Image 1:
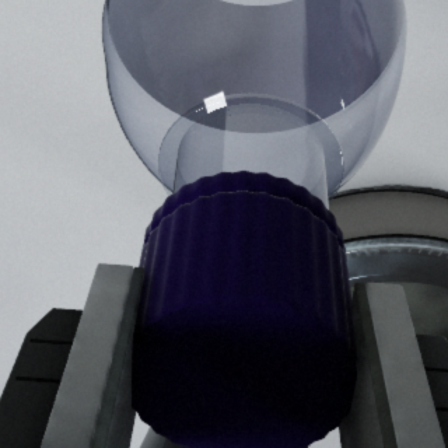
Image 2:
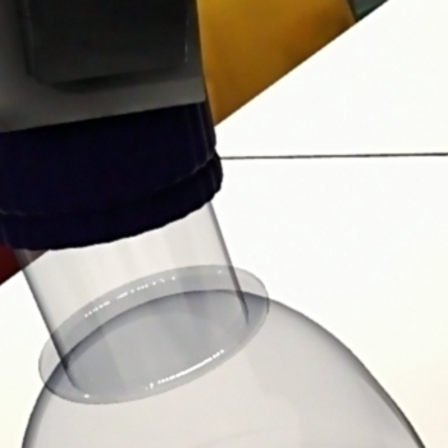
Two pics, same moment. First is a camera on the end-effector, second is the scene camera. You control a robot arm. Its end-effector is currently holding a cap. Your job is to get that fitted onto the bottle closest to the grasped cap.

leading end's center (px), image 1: (243, 249)
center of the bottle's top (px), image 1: (250, 171)
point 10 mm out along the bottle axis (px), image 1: (249, 215)
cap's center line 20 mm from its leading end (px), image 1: (240, 355)
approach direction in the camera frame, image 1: [0.04, -0.61, 0.79]
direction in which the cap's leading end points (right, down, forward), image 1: [0.04, -0.51, 0.86]
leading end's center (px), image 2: (105, 205)
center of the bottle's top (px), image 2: (151, 324)
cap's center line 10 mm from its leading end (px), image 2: (87, 127)
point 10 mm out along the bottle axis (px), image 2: (125, 257)
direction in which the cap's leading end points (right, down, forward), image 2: [0.17, 0.91, 0.38]
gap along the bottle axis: 17.1 mm
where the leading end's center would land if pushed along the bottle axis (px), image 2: (150, 322)
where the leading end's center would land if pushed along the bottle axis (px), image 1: (246, 170)

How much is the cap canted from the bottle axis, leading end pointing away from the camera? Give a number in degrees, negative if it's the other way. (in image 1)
7

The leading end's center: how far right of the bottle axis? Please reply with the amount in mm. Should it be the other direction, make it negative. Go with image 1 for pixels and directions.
-0.7

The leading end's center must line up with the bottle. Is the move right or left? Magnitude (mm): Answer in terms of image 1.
right, 0.7 mm

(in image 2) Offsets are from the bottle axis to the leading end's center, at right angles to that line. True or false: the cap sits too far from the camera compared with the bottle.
True

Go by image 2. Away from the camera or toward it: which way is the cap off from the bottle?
away
